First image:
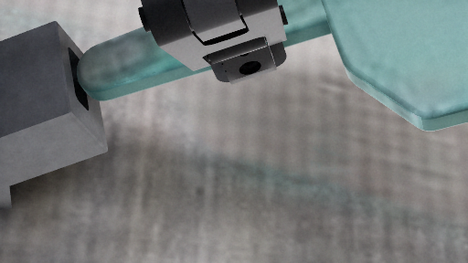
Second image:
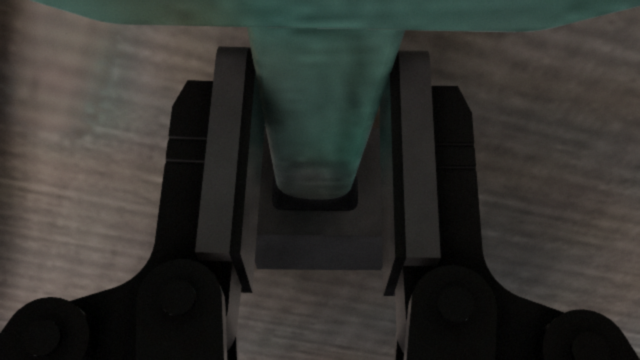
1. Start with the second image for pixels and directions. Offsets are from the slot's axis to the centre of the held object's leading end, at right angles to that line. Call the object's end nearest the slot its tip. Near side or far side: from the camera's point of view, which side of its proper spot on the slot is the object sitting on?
Far side

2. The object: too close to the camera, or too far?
Too far

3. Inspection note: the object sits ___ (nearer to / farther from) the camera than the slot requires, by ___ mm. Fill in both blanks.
Farther from, 1.7 mm
